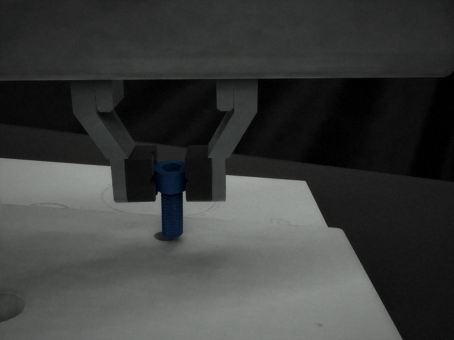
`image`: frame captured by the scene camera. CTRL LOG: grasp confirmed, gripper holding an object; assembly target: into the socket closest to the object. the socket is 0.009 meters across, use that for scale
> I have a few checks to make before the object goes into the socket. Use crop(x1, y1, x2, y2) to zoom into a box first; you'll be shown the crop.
crop(120, 140, 260, 280)
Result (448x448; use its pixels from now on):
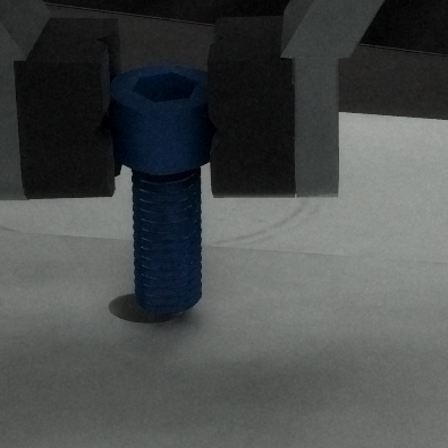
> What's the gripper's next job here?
Swing the object's back end 4° right and 9° farther from the camera, pivoting on its bottom. Shift the object 3 mm left and 2 mm farther from the camera. Then guide it straight in.
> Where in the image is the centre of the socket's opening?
[145, 307]
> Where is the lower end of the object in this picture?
[168, 295]
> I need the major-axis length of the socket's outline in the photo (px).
73 px
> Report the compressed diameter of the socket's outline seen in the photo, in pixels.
29 px
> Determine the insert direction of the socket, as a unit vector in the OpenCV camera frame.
[-0.08, 0.96, 0.28]
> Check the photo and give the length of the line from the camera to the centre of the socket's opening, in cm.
21.7 cm
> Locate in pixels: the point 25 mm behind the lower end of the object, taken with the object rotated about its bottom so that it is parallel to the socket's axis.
[179, 100]
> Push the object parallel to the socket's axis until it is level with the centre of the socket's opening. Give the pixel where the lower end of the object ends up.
[167, 313]
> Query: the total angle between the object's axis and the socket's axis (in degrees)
10°
